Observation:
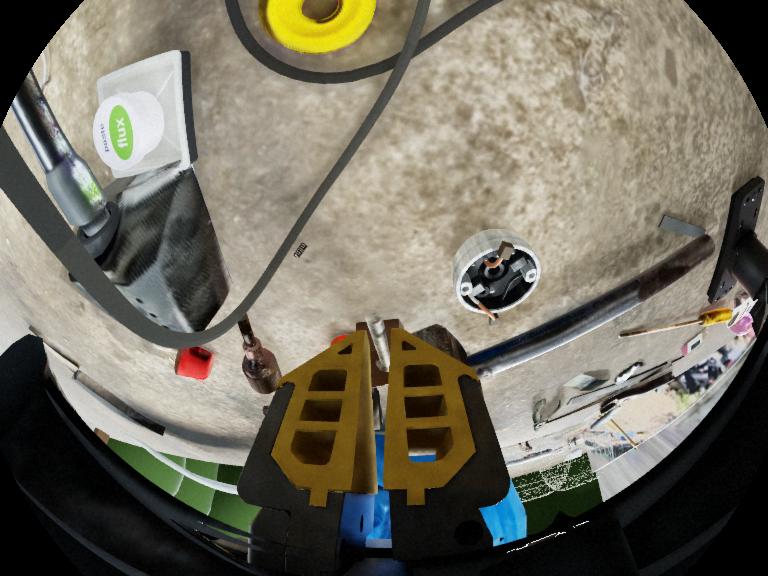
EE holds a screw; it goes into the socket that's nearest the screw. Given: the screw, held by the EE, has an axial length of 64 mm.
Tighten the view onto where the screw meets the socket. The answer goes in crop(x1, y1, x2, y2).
crop(320, 320, 420, 420)
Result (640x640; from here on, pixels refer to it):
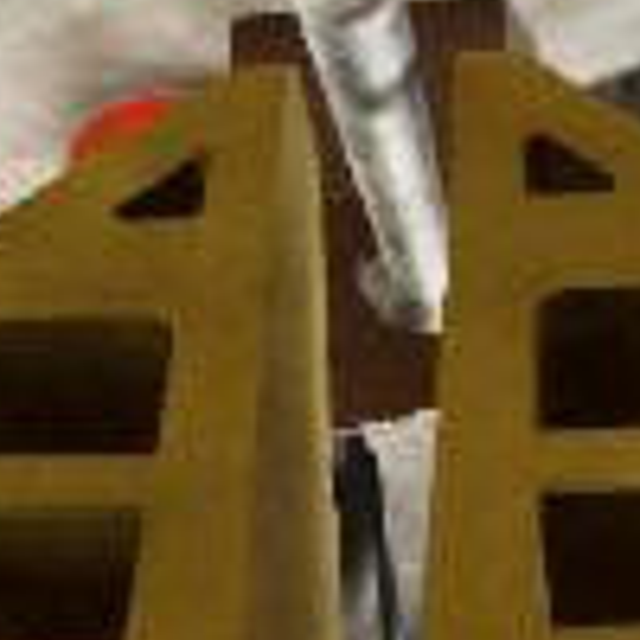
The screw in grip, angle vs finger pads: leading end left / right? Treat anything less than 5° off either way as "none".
none
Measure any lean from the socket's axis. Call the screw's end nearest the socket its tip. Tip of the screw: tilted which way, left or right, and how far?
3.4° to the right
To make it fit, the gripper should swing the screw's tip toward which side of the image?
Left
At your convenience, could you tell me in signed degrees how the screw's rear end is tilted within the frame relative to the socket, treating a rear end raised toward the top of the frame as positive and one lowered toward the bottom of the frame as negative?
+11.2°
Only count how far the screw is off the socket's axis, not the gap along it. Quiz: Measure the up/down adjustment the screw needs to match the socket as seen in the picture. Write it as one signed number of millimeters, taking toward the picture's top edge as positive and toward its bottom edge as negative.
+2.0 mm
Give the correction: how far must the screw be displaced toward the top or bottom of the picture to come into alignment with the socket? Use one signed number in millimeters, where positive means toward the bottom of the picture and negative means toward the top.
-2.0 mm
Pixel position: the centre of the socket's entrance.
[424, 278]
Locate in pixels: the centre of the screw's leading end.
[429, 288]
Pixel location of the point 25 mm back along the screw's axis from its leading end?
[406, 204]
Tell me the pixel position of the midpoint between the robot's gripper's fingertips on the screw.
[383, 90]
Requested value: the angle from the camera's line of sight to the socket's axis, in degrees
2.3
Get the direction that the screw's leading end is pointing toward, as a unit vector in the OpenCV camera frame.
[0.07, 0.48, 0.88]
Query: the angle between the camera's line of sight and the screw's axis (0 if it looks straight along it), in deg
13.7
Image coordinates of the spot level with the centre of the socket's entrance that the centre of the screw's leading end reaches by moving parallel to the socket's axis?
[430, 299]
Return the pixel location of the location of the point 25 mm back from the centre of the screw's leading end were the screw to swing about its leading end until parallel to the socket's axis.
[428, 275]
